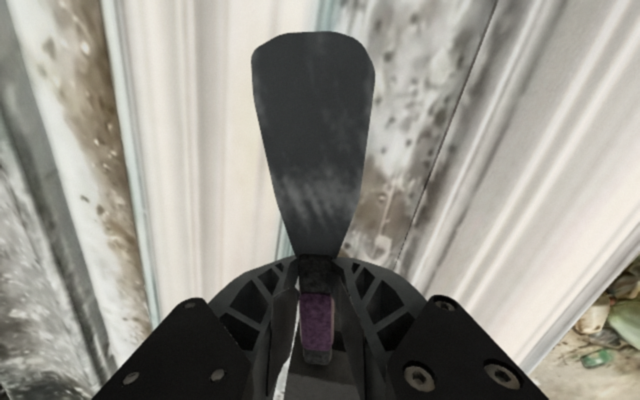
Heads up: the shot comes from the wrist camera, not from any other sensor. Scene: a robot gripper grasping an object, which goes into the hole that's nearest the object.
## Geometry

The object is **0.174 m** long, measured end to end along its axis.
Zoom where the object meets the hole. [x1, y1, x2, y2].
[230, 220, 410, 400]
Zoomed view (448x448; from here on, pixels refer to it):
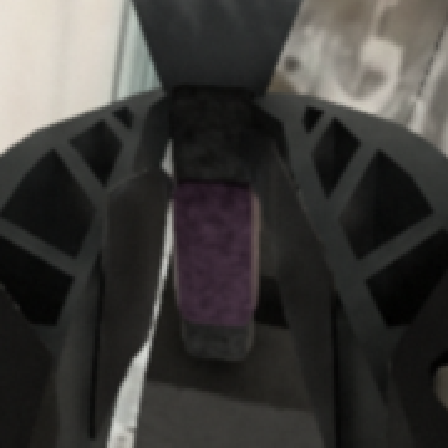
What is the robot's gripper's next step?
Tilt the object's back end 9 degrees right and 3 degrees away from the camera, pivoting on its leading end. Move the object 12.8 mm right and 19.5 mm away from the camera. Then guide it straight in.
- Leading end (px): (218, 341)
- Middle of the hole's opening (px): (277, 301)
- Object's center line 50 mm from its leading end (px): (215, 200)
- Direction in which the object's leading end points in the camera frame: [0.01, 0.92, 0.39]
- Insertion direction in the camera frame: [-0.15, 0.91, 0.38]
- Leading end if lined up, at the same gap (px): (279, 293)
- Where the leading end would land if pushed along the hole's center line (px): (216, 349)
